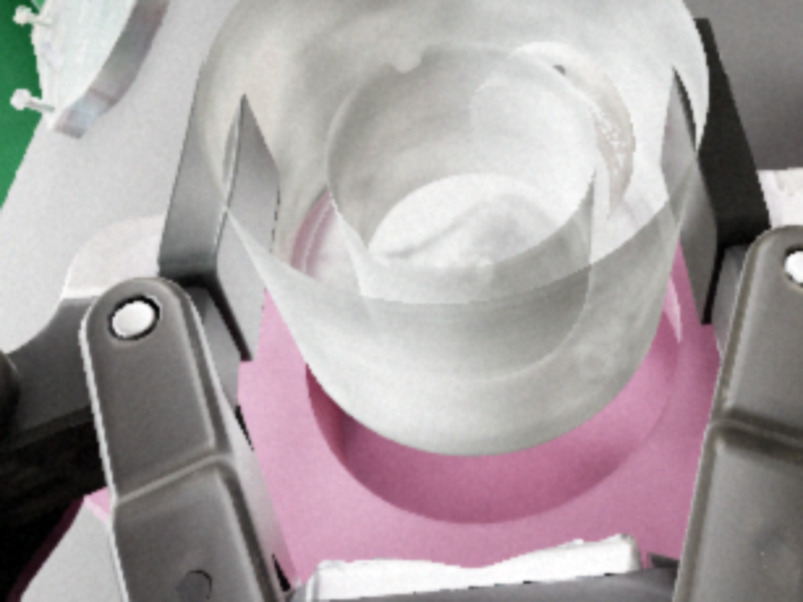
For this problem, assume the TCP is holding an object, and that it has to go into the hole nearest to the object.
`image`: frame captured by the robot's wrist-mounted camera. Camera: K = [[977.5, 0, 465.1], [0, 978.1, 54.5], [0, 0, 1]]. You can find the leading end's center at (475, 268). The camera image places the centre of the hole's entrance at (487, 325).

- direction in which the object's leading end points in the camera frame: [0.07, 0.64, 0.76]
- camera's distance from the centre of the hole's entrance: 15.8 cm
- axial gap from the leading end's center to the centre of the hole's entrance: 6.7 mm
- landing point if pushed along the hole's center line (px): (483, 291)
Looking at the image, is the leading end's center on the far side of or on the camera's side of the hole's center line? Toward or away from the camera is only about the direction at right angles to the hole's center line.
far side
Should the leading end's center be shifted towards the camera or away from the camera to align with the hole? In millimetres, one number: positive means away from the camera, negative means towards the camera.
-6.0
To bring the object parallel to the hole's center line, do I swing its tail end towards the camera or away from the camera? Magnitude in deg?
away, 7°
